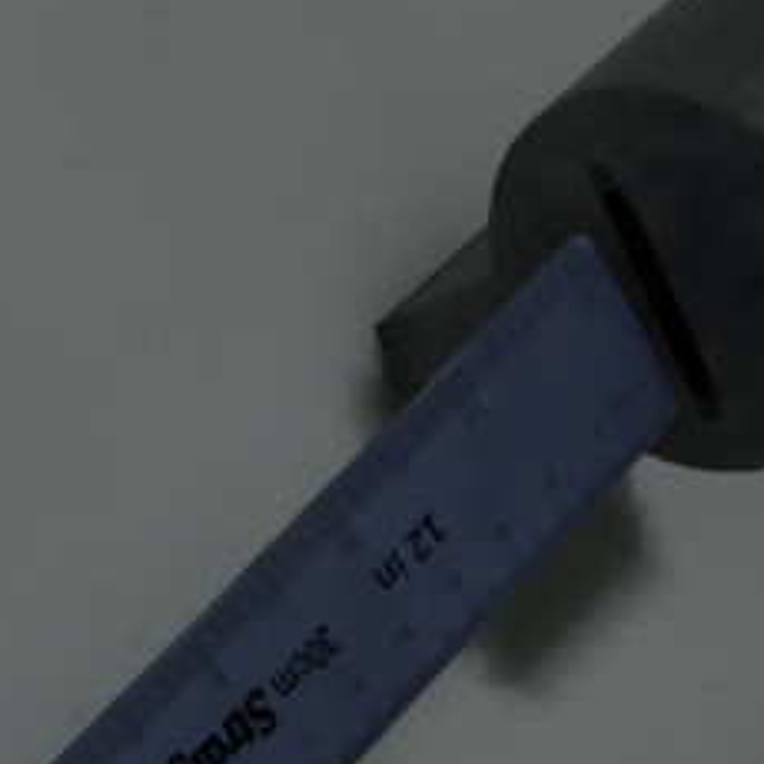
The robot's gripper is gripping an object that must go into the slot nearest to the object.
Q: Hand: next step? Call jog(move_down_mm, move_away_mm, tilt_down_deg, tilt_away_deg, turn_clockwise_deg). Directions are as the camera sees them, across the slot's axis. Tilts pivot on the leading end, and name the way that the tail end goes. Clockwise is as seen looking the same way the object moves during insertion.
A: jog(0.0, -1.5, -2, -2, 1)
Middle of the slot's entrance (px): [660, 297]
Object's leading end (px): [635, 321]
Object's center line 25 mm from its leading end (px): [523, 439]
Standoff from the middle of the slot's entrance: 4.3 mm
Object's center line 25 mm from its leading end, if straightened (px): [520, 431]
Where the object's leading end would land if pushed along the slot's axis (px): [654, 303]
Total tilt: 3°
